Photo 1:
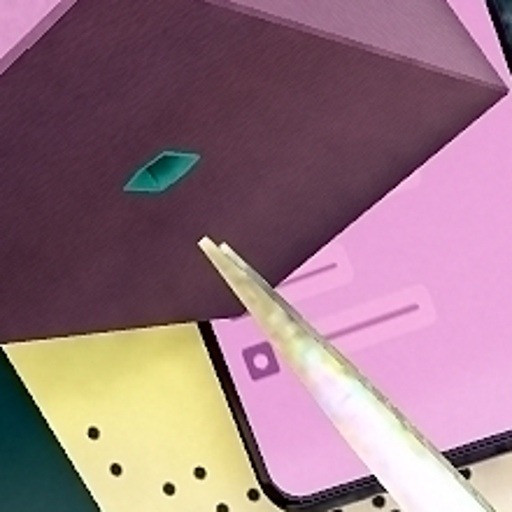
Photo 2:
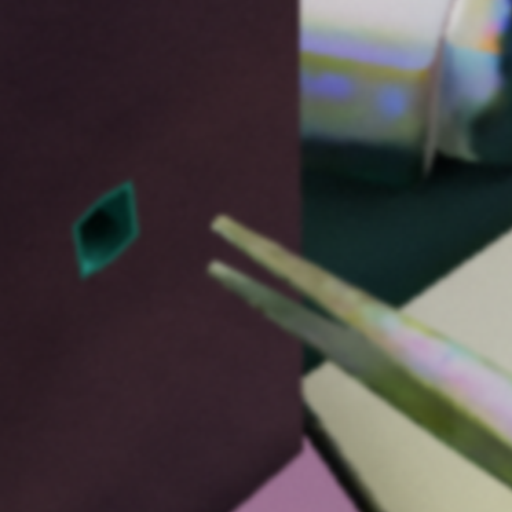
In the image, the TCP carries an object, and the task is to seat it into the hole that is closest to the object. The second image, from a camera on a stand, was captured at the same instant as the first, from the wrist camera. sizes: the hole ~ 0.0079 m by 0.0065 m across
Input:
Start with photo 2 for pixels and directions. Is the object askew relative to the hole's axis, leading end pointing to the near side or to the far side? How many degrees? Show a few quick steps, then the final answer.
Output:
If it were straight, the object would be seen about 62° from end-on
It's seen about 65° from end-on
Its back end leans 65 - 62 = 3° to the far side, so its leading end points to the near side
=> 3° to the near side

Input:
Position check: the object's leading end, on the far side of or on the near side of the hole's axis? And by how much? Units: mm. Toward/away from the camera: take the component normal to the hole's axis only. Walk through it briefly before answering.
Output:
Photo 2: leading end at [214, 243], hole at [106, 230]
Photo 1: leading end at [211, 242], hole at [162, 172]
Let g be the gap along the axis, d the offset away from photo 2's camera, and s the offset downward in photo 2
s ≈ -5.0 mm
In photo 2 it looks 8.6 mm out along the axis: 0.86 g + 0.52 d + 0.01 s = 8.6
In photo 1 it looks -0.3 mm across the axis (right is positive): 0.81 d - 0.58 s = -0.3
Solving: g = 12.4 mm, d = -4.0 mm
=> 4.0 mm to the near side

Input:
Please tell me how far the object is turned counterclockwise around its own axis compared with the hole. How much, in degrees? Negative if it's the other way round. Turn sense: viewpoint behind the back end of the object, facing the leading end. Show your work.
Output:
Across its leading end, its midline runs from [208, 247] to [219, 240]
Matched to the hole, that would run from [208, 249] to [219, 238]
So it's rolled about 12° clockwise
=> -12
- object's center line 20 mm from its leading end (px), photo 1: [322, 368]
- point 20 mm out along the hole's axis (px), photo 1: [259, 303]
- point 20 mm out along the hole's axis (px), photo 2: [255, 344]
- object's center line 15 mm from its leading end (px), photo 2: [344, 325]
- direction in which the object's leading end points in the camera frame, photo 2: [-0.74, -0.54, 0.39]
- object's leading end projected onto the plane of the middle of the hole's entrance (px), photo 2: [120, 174]
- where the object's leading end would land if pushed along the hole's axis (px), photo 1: [148, 157]

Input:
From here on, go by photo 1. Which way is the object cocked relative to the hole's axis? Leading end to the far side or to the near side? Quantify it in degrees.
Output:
2° to the far side

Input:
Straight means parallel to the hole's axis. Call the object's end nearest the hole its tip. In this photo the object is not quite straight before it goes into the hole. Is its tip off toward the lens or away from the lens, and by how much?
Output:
Away from the lens, 2°
